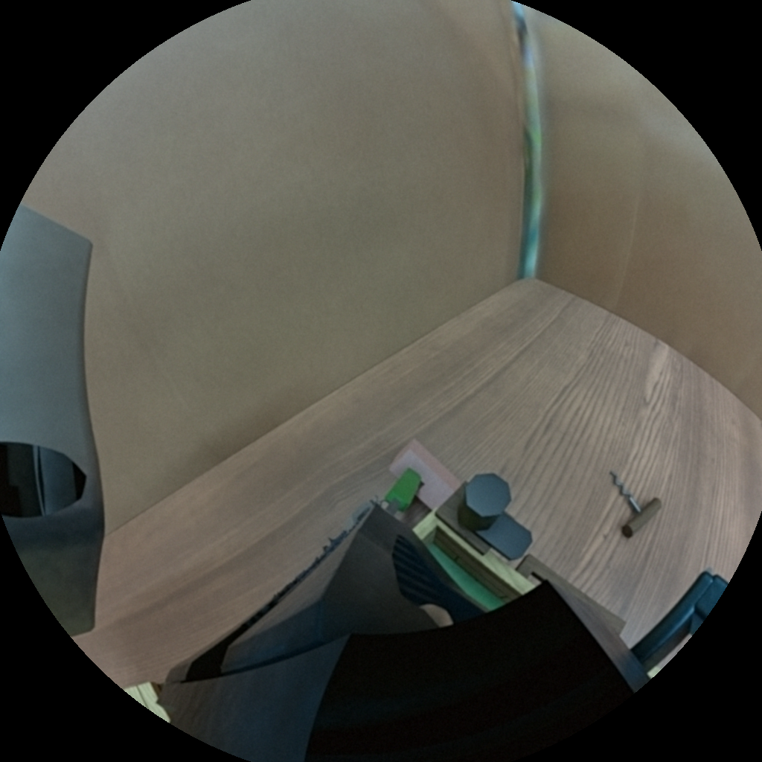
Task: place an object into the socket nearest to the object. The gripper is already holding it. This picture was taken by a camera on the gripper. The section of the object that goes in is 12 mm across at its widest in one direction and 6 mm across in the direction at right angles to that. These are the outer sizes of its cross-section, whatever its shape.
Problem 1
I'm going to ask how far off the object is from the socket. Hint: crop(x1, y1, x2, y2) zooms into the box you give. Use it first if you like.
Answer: crop(370, 410, 470, 510)
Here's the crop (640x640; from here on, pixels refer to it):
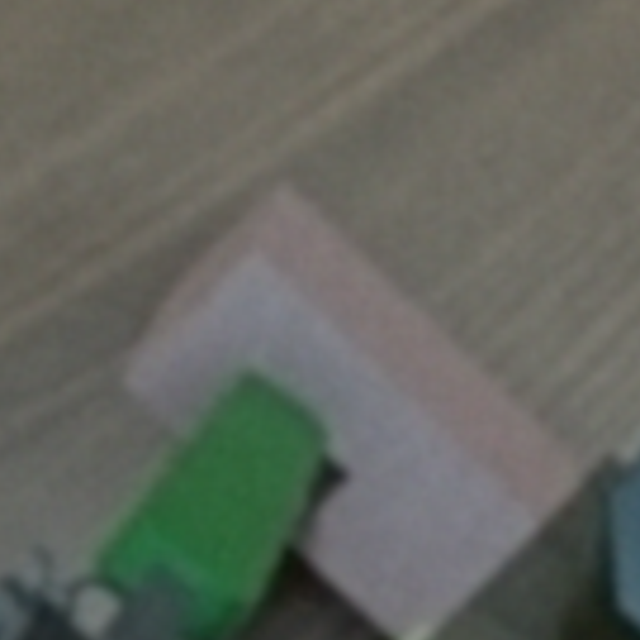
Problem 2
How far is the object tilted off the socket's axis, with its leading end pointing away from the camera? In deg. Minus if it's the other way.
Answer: 3
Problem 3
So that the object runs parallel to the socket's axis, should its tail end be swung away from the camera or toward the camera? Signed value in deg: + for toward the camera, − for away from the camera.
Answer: -3
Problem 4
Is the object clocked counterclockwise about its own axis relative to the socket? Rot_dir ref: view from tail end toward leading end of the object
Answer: Yes
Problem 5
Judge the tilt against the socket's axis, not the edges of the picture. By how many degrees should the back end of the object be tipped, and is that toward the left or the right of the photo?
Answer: 4°, toward the right.
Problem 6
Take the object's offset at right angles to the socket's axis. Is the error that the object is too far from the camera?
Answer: No
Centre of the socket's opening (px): (286, 458)
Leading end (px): (274, 416)
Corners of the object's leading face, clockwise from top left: (255, 367), (327, 423), (294, 464), (222, 408)
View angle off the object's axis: 15°
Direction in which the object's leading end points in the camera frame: [0.24, 0.11, 0.96]
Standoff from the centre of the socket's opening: 3.7 mm
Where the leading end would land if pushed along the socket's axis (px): (277, 406)
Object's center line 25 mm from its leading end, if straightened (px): (256, 488)
